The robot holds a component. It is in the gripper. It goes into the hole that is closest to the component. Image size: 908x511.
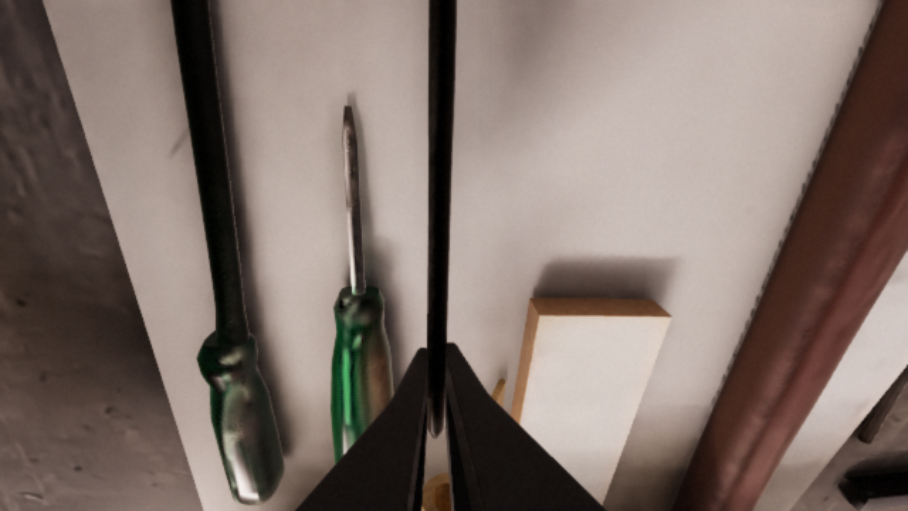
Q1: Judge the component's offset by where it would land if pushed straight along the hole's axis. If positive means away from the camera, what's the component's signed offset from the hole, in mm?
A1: +6.8 mm

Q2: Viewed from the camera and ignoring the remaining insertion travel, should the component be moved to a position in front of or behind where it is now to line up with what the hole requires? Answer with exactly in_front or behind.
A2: in_front

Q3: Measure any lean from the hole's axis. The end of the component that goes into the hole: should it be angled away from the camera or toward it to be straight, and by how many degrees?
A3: Away from the camera, 6°

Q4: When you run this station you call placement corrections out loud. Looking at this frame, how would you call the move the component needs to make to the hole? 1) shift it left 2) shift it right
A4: 2
